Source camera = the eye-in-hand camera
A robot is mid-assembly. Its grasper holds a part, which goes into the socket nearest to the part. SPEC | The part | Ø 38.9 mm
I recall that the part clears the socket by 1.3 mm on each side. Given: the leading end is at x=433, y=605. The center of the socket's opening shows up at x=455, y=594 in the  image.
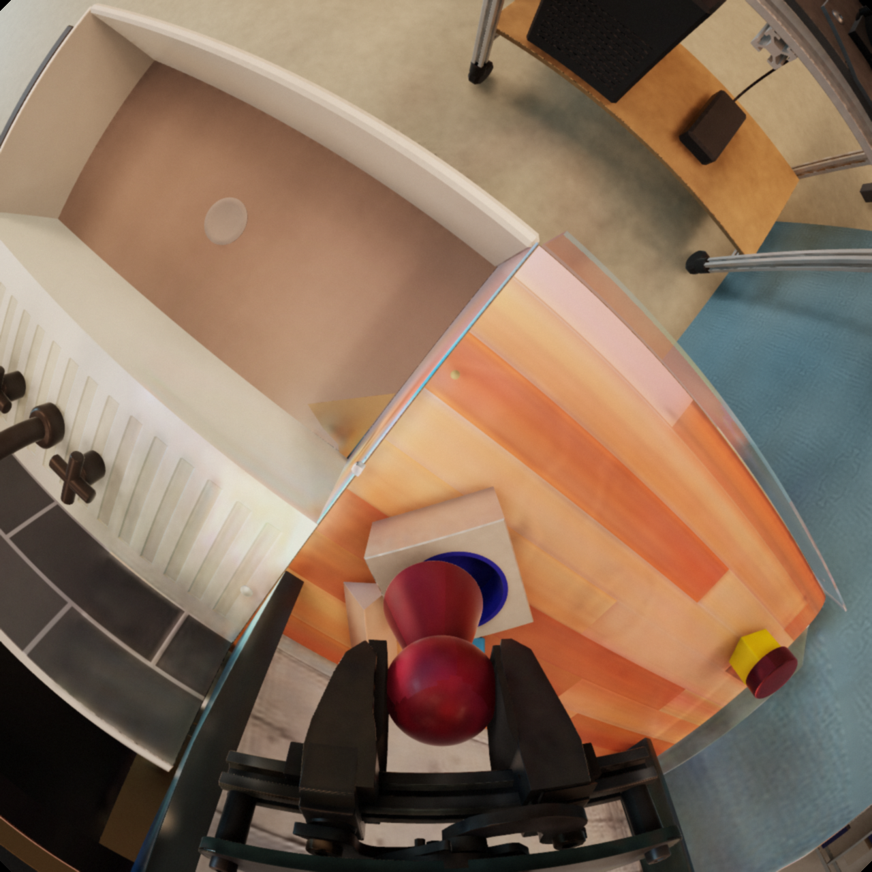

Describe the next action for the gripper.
Tilt the part's back end 2° to the left and 14° further from the camera, pivoting on its leading end. Shift the part 9.6 mm to the right and 8.3 mm further from the camera. Then guide it straight in.
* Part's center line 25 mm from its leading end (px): x=435, y=636
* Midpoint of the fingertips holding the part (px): x=438, y=666
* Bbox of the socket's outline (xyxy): [408, 556, 503, 628]
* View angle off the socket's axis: 39°
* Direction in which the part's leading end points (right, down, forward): [-0.04, -0.05, 1.00]
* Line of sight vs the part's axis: 26°
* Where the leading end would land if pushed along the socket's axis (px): x=432, y=581
